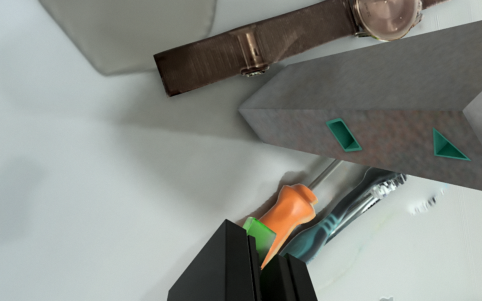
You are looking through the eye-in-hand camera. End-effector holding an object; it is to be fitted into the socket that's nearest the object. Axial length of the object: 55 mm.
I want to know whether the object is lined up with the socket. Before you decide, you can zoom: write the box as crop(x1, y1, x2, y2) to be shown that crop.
crop(200, 110, 370, 280)
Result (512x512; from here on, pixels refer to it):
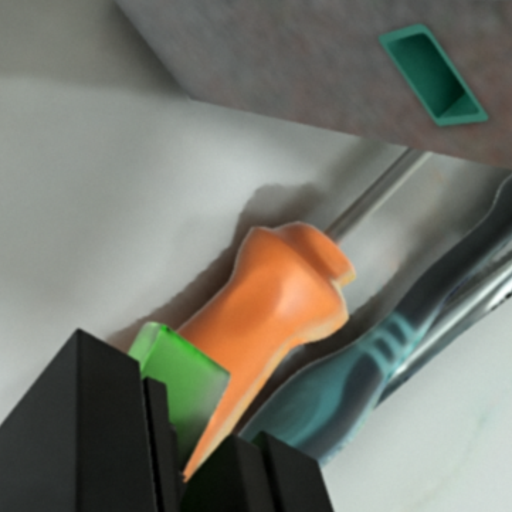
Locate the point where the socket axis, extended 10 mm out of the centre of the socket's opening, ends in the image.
(362,142)
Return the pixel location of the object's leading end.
(190,342)
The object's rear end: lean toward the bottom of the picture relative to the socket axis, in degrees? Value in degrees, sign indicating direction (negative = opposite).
19
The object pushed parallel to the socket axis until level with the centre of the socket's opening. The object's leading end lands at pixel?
(450,99)
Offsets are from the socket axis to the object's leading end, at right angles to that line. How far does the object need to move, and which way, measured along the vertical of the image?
3 mm toward the top
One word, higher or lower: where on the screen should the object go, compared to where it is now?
higher
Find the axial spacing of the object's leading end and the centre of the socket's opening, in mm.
36 mm
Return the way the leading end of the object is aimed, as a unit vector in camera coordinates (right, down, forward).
[0.48, -0.84, 0.26]
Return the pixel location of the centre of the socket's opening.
(431,77)
